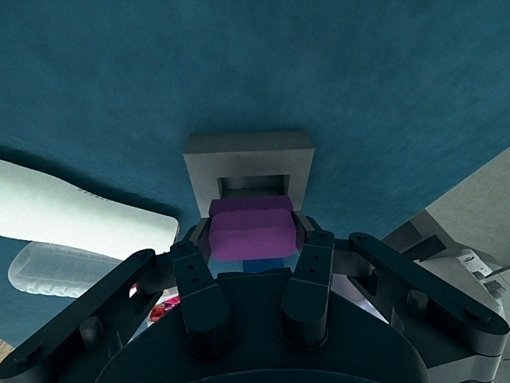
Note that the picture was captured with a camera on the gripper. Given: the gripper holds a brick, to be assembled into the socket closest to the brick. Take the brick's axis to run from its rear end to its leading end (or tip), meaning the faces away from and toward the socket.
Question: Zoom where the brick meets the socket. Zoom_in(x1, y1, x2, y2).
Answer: zoom_in(170, 150, 320, 300)
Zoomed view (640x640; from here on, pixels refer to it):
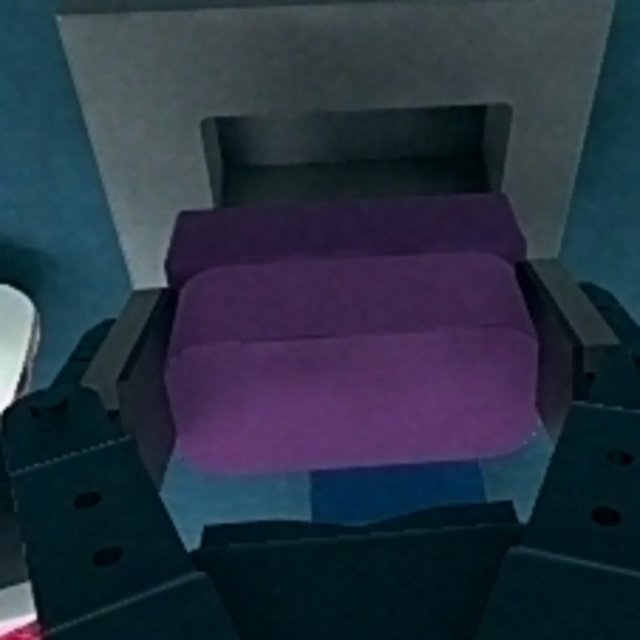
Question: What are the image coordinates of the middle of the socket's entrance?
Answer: (358, 170)
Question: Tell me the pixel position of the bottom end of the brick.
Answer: (346, 269)
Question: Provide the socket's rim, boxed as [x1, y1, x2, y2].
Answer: [198, 102, 514, 231]
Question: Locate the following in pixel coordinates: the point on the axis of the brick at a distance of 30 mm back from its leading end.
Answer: (354, 369)
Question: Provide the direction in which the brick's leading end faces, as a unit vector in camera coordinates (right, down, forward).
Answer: [-0.06, -0.48, 0.87]
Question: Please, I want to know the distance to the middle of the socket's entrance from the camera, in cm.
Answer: 19.6 cm
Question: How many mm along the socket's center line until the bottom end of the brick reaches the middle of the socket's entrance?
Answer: 29.8 mm
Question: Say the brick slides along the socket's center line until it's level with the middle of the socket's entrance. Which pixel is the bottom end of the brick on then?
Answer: (339, 169)
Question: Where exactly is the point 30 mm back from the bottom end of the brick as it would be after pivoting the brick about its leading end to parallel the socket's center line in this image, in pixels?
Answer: (356, 397)
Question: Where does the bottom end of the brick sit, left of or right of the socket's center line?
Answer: left
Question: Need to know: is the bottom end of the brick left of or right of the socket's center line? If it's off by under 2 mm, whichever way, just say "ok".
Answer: left
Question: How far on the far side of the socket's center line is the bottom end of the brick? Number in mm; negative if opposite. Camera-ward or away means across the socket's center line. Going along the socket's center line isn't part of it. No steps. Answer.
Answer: -0.7
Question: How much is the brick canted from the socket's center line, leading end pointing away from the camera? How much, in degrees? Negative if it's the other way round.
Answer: 14
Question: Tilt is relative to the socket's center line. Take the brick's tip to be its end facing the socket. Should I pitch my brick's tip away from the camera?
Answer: No.
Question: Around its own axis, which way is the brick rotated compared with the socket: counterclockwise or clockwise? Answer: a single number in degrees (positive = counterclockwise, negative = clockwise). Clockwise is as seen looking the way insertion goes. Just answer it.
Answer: 1
